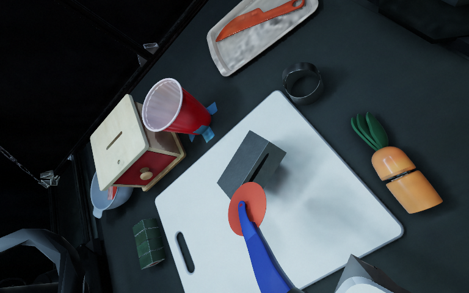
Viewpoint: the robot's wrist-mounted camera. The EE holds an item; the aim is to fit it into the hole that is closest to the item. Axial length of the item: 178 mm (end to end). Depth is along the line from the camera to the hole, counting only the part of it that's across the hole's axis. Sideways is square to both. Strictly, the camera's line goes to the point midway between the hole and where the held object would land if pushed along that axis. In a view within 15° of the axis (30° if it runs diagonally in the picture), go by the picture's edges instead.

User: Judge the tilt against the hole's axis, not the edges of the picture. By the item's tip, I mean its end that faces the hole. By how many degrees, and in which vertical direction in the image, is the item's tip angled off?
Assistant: 11° up

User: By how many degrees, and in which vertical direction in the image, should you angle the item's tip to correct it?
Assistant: 11° down

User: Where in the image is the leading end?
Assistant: (236, 190)

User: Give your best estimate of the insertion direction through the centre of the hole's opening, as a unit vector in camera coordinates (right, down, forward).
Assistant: [-0.50, -0.39, 0.78]

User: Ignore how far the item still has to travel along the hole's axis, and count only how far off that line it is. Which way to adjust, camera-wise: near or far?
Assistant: Far.

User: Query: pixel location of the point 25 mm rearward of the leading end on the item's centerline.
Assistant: (244, 204)

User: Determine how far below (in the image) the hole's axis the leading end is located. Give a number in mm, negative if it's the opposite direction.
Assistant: 32.6

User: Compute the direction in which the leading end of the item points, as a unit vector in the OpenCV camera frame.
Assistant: [-0.34, -0.49, 0.80]

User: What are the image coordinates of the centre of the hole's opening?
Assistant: (255, 173)

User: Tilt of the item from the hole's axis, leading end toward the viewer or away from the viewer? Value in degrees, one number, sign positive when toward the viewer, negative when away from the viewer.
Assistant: -2

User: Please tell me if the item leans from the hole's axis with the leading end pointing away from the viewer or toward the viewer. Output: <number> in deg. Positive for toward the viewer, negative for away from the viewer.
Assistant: -2

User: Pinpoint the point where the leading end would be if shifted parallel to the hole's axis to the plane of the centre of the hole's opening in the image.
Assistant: (235, 188)
